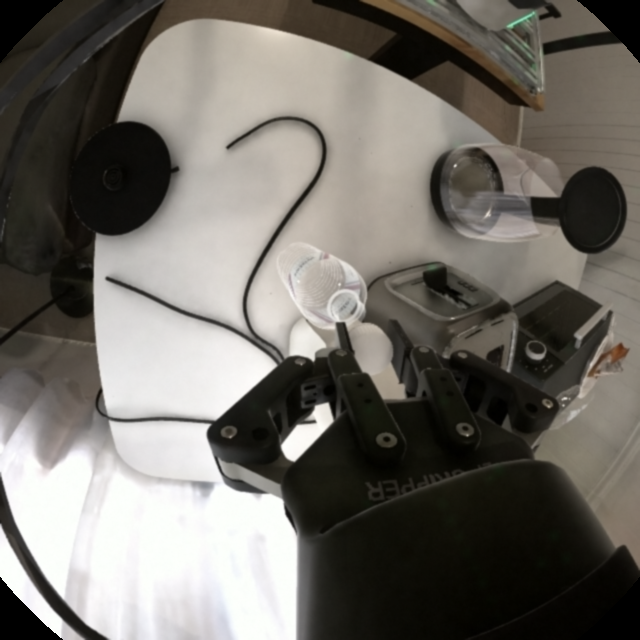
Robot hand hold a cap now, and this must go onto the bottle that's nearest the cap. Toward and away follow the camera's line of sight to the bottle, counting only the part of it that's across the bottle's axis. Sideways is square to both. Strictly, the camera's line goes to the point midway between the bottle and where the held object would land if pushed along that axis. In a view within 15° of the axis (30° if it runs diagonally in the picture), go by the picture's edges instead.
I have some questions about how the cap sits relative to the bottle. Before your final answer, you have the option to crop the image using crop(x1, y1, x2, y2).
crop(300, 260, 430, 390)
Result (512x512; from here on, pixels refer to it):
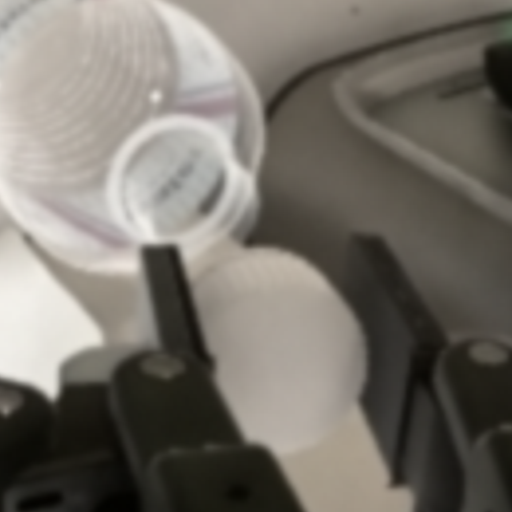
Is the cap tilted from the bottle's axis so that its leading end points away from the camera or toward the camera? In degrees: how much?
away, 16.9°
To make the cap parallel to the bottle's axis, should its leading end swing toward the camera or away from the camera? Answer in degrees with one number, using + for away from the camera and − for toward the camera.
-16.9
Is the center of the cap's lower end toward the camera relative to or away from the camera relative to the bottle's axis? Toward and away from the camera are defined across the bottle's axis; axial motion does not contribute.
toward
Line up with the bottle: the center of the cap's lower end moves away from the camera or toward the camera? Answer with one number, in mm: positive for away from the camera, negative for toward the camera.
3.2
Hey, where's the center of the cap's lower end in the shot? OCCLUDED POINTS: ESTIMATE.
(255, 332)
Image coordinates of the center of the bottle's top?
(205, 212)
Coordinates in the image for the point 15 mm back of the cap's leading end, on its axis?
(275, 365)
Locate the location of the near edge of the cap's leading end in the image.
(198, 272)
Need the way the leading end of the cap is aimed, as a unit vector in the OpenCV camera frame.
[-0.04, -0.23, 0.97]
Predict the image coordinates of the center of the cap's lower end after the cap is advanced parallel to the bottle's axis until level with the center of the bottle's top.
(164, 233)
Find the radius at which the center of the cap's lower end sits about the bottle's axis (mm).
9.0 mm
